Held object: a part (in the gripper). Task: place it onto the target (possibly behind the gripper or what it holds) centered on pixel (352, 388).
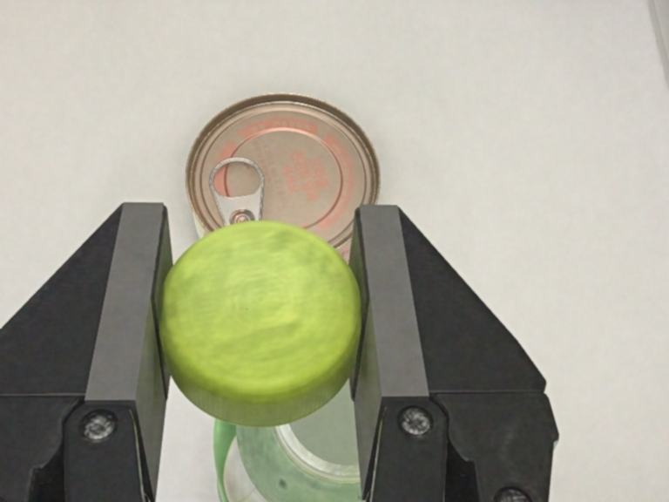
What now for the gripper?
Tilt the part's rear end 8 degrees toward the bottom of the picture, pivoting on its leading end. Shift the part 0.017 m to the right and 0.001 m toward the bottom of the picture. Then guide it straight on.
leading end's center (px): x=262, y=334
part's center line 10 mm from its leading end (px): x=261, y=305
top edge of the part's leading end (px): x=265, y=251
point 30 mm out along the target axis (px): x=368, y=341
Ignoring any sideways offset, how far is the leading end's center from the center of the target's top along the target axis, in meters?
Can't tell exactly from nearly end-on: about 0.019 to 0.036 m. A side view would settle it.
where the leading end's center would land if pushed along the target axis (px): x=264, y=381
